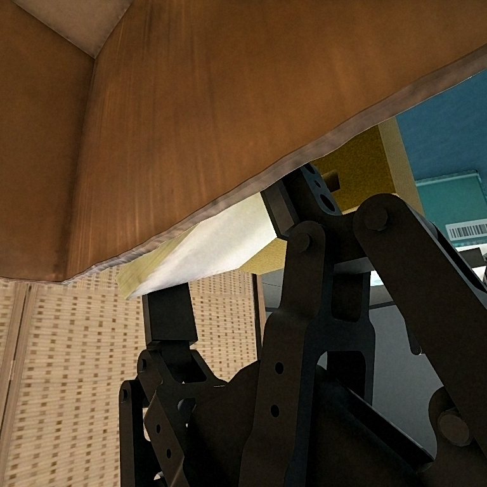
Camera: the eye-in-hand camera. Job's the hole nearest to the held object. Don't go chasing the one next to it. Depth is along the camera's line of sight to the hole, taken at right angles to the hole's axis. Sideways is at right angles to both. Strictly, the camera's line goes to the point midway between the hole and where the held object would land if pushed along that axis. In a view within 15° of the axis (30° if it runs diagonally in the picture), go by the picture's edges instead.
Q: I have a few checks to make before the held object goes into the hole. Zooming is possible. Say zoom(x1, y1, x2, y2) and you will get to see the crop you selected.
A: zoom(160, 80, 450, 370)
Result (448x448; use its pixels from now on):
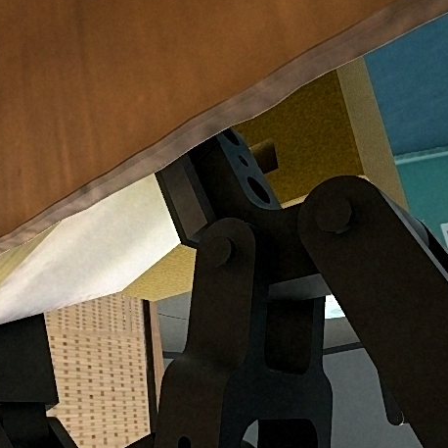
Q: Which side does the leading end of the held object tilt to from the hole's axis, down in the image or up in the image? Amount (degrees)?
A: up, 14°
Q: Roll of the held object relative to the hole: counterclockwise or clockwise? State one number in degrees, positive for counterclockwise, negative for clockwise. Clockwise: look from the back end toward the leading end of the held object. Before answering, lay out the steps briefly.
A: Across its leading end, its midline runs from (168, 214) to (184, 239)
Matched to the hole, that would run from (171, 212) to (180, 241)
So it's rolled about 18° counterclockwise
Answer: 18
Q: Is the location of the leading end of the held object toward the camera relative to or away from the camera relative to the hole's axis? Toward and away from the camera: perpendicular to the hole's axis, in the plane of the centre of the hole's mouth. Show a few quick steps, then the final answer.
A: Leading end at (176, 226), hole at (186, 192)
Gap along the axis ≈ 7.3 mm
Pushed straight in, it lands at (188, 232)
Its miss has a component of 19.7 px toward the camera
Scale that way ≈ 2.03 px/mm
Offset = 19.7 / 2.03 = 9.7 mm
Answer: toward
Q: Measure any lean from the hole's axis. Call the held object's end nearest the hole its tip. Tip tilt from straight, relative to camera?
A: 14° away from the camera.
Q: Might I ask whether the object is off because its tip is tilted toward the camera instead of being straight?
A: No
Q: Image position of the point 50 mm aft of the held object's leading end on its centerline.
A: (84, 235)
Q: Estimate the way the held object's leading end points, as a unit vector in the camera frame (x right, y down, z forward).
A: [0.59, -0.09, 0.80]
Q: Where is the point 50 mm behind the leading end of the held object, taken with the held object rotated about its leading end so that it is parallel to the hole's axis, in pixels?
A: (71, 181)
